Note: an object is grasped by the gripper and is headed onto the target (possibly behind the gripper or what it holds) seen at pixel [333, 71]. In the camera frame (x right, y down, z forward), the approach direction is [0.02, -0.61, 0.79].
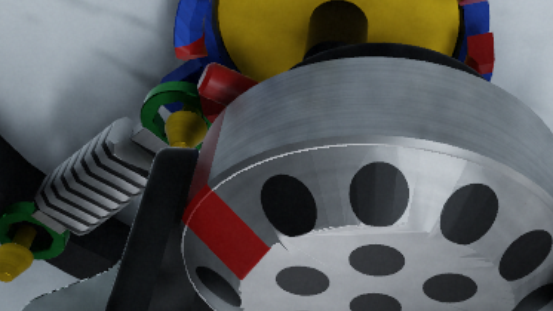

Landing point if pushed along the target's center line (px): (384,110)
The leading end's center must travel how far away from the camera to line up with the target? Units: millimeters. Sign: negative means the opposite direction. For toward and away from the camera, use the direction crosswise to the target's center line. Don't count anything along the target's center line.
-9
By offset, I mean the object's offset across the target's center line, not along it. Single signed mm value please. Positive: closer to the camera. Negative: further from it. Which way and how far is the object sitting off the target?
-9
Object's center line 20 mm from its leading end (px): (379,226)
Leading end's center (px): (384,138)
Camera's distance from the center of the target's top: 14.6 cm
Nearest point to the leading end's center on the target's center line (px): (330,98)
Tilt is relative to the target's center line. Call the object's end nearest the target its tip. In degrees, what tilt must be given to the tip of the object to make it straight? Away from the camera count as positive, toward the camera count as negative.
+7°
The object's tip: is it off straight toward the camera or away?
Toward, by 7°.
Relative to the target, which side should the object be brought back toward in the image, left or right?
Left
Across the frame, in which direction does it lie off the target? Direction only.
right
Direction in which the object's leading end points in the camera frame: [0.05, -0.71, 0.71]
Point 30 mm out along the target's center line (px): (321,182)
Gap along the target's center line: 8 mm
